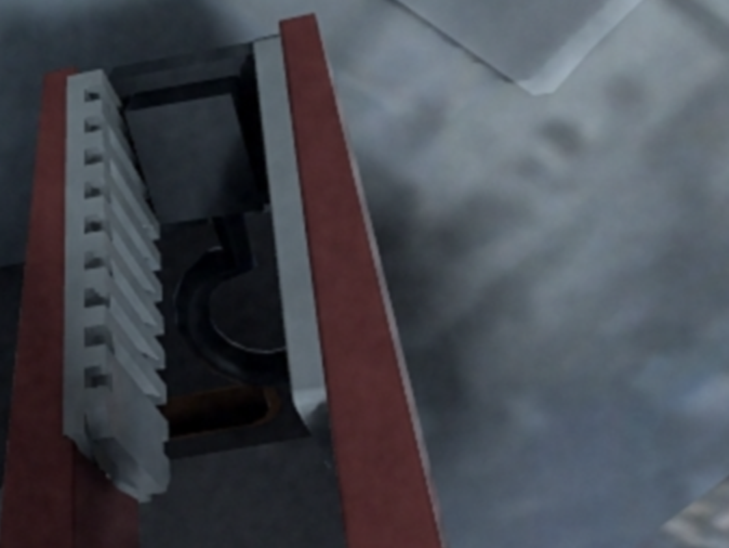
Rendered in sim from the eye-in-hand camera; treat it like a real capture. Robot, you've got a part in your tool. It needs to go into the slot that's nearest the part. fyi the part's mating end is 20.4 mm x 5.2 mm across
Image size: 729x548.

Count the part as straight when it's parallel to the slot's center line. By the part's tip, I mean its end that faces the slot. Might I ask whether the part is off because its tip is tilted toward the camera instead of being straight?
Yes
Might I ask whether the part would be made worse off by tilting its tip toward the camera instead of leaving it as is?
Yes
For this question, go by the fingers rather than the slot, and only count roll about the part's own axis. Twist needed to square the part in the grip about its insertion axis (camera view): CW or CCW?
CCW
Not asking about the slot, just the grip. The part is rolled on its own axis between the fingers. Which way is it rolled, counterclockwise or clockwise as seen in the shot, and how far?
Clockwise, 6°
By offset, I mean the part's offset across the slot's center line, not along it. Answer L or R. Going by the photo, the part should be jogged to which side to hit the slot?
L
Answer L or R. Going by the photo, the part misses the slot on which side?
R
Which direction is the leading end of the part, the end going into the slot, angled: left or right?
left
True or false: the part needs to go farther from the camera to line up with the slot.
True
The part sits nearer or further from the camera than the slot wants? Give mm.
Nearer, 8 mm.
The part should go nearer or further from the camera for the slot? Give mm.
Further, 8 mm.
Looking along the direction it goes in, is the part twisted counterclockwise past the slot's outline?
No.
